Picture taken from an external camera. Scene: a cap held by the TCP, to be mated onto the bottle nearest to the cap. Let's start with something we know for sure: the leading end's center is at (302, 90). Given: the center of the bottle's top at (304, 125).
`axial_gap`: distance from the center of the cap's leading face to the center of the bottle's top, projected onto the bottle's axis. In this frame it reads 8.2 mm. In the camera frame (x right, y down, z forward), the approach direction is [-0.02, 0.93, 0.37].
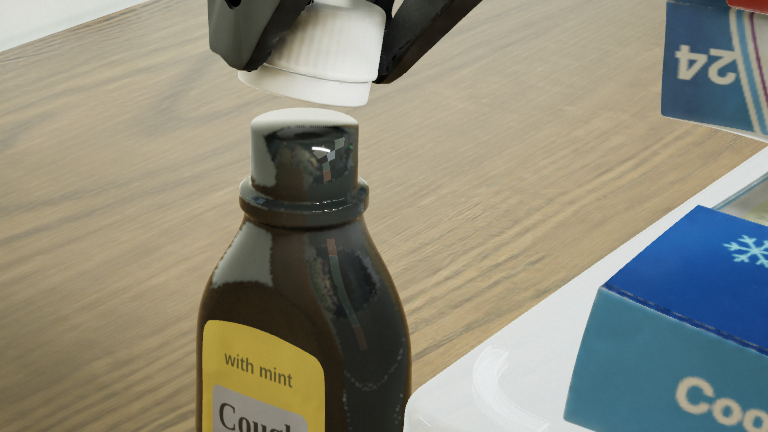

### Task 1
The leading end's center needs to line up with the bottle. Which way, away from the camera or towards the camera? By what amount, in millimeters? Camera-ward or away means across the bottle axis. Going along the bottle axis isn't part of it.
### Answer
Away, 0.8 mm
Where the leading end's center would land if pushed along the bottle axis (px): (301, 126)
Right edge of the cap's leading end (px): (366, 104)
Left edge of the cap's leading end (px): (237, 77)

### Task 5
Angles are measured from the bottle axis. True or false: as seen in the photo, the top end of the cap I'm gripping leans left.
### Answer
False
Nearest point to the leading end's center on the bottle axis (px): (304, 89)
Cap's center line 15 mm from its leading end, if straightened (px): (302, 24)

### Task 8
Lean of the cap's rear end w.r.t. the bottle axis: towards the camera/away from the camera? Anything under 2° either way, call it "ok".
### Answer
Away

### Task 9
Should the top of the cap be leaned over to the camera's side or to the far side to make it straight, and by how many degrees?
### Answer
To the camera's side, 9 degrees.
